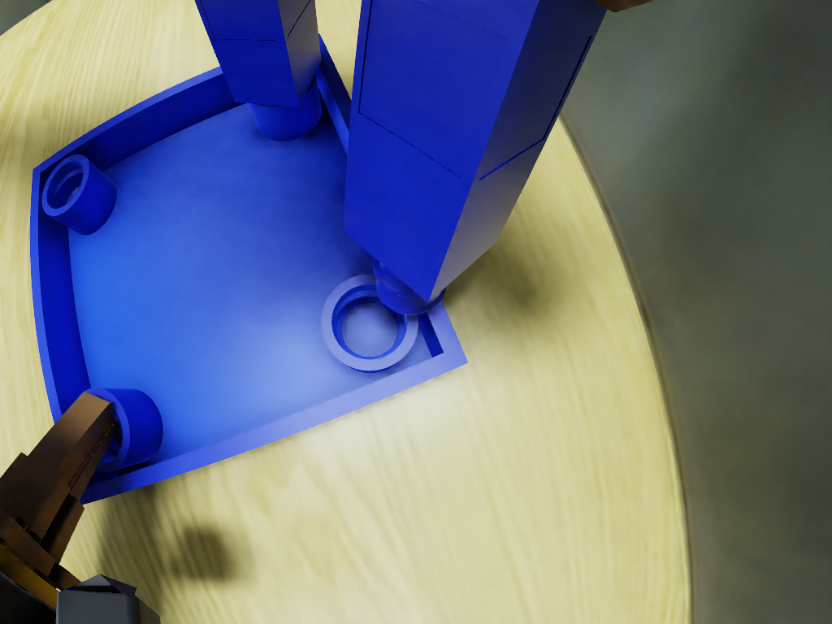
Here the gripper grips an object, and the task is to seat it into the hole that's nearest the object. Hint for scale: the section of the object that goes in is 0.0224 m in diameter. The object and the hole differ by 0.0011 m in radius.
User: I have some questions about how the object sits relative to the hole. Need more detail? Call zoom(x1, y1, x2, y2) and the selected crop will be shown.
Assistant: zoom(240, 10, 670, 440)
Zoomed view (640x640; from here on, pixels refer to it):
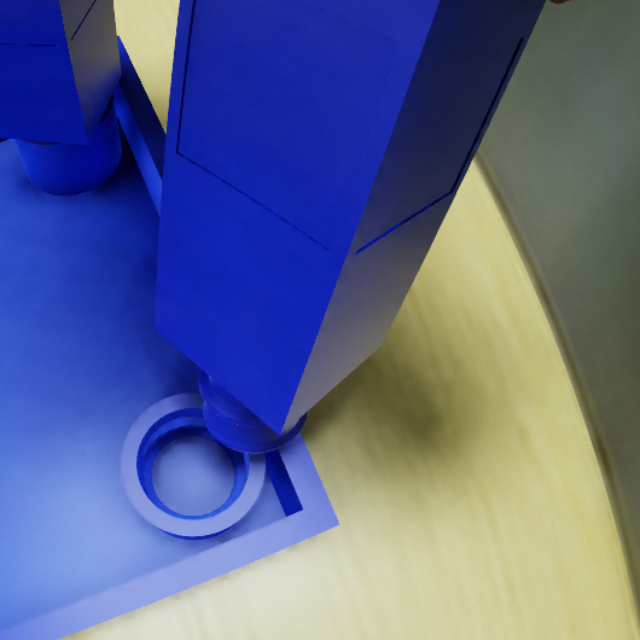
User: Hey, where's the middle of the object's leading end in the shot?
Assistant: (249, 414)
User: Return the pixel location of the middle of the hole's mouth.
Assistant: (192, 463)
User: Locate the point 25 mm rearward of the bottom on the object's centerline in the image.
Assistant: (271, 336)
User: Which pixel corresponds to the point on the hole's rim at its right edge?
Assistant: (249, 464)
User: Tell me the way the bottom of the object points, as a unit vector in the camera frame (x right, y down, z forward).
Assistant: [-0.17, 0.50, 0.85]
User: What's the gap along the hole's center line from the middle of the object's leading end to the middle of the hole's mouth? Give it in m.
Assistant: Hard to tell from nearly end-on: probably 0.0000 to 0.0110 m. A side view would settle it.
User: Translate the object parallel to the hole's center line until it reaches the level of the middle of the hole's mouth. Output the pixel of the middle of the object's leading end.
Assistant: (247, 420)
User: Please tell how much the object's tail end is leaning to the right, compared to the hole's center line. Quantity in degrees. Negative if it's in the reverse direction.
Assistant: 4
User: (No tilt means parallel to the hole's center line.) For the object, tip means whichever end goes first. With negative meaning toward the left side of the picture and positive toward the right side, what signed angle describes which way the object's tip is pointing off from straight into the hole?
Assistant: -4°
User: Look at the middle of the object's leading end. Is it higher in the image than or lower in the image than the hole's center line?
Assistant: Higher
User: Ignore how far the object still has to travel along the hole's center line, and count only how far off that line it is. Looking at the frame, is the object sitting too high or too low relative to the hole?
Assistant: Too high
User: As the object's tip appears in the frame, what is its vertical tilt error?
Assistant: Tip tilted down
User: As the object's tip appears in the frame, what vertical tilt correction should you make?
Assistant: Tip tilted up
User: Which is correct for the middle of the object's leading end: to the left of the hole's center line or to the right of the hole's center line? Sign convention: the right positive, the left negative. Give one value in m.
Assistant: 0.0119
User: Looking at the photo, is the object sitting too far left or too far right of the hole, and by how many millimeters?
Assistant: Too far right, 11.9 mm
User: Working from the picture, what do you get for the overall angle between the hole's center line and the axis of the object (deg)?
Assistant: 20
